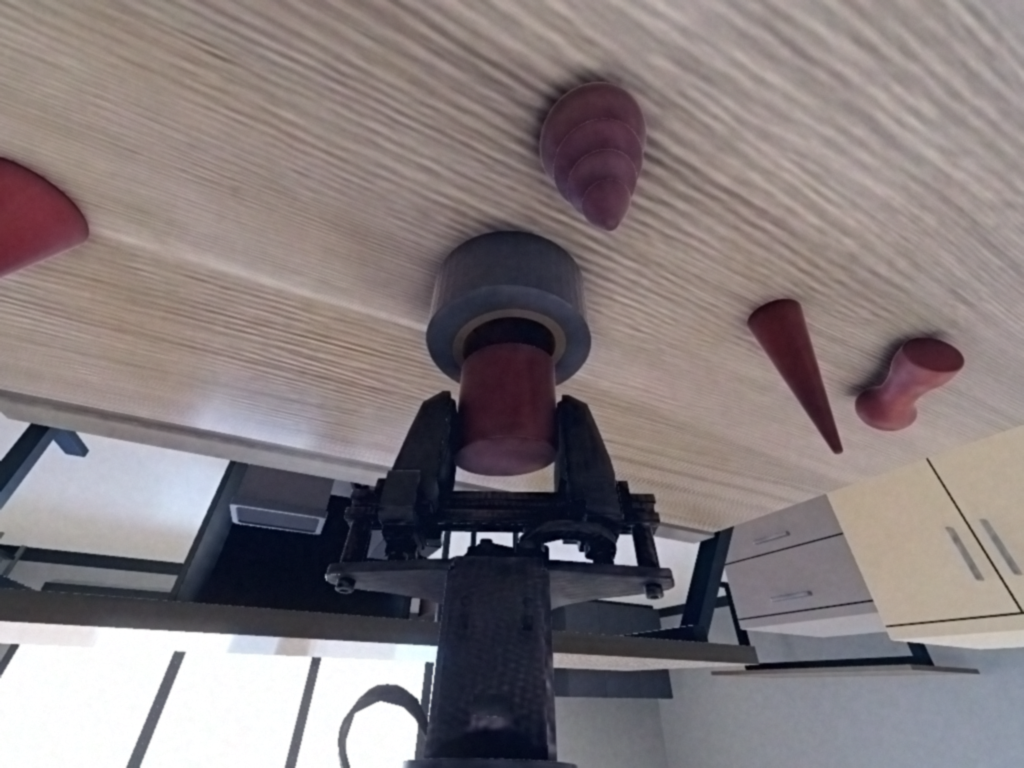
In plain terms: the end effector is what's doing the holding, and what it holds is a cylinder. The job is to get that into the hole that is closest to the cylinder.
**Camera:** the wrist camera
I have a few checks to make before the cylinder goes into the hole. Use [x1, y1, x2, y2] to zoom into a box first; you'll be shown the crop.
[410, 220, 670, 480]
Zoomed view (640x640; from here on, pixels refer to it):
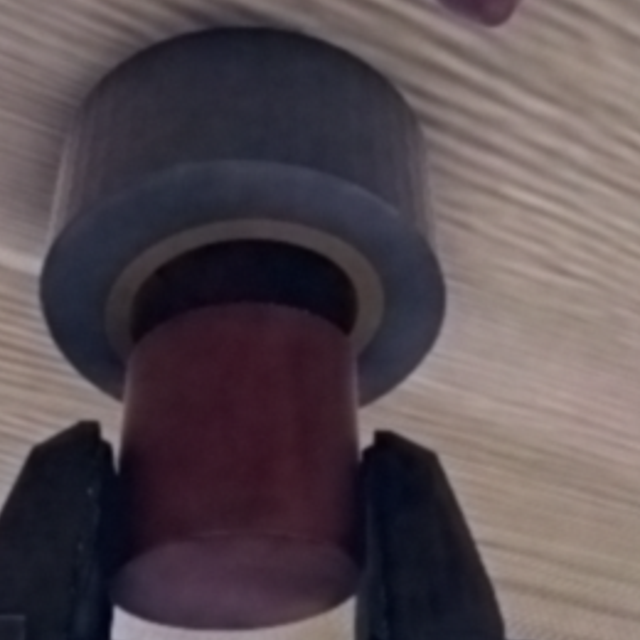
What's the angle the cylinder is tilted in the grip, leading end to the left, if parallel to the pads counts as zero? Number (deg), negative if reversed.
0
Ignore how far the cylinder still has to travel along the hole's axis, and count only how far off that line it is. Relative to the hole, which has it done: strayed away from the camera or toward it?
away
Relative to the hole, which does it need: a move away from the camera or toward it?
toward
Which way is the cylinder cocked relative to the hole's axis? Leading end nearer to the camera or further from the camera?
Nearer
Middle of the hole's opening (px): (242, 319)
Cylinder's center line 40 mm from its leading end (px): (234, 588)
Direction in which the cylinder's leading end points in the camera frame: [0.02, -0.85, 0.53]
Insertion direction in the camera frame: [0.02, -0.81, 0.59]
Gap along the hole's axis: 8 mm
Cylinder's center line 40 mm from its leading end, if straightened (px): (233, 580)
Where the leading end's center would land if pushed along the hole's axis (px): (240, 333)
